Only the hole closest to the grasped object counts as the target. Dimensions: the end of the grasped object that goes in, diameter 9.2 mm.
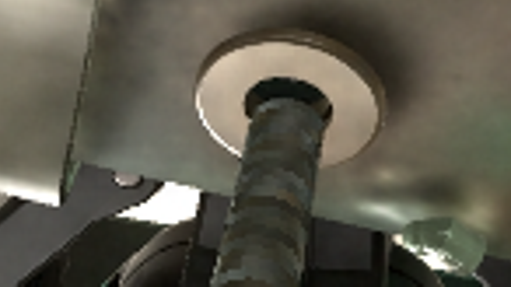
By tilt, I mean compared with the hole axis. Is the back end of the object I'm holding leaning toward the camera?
Yes.
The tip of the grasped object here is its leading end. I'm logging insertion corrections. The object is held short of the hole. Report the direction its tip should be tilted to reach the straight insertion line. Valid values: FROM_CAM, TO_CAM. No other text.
TO_CAM
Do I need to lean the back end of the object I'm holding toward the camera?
No.
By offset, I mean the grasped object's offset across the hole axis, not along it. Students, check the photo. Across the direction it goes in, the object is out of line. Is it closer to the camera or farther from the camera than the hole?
Closer
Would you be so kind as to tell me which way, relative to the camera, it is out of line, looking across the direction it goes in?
Toward the camera
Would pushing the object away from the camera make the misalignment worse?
No
